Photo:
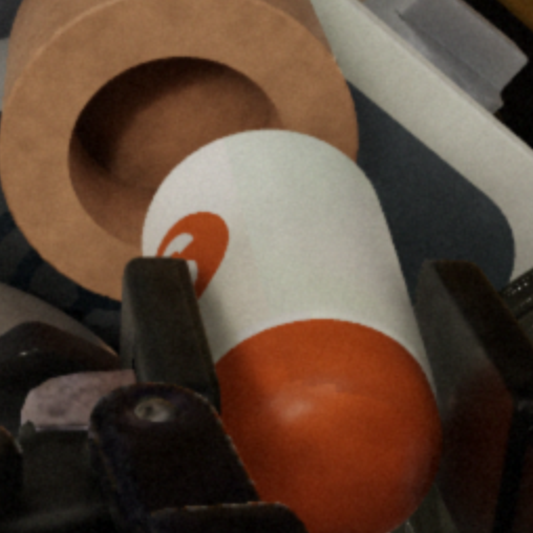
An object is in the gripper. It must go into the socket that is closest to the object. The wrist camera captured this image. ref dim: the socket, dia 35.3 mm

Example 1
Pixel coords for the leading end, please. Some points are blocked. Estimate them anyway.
(259, 231)

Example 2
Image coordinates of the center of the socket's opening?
(177, 158)

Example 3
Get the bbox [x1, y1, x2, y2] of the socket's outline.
[68, 56, 286, 252]

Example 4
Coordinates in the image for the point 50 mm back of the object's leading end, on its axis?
(317, 445)

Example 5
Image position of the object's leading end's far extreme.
(277, 327)

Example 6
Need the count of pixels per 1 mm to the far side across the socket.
5.5

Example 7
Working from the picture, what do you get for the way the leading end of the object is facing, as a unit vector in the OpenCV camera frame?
[0.01, -0.48, 0.88]

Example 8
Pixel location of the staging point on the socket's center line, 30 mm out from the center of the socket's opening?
(191, 253)

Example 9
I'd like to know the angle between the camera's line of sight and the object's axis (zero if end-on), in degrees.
30°

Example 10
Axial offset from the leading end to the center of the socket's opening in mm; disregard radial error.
25.0 mm

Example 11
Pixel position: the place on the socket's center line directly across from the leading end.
(188, 235)

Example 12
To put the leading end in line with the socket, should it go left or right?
Left

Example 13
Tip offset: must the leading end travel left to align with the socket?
Yes

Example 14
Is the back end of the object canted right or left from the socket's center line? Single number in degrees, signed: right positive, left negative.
+1

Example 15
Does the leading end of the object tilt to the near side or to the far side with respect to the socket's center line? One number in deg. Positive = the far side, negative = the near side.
+1

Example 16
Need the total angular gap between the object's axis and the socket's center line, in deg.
1°
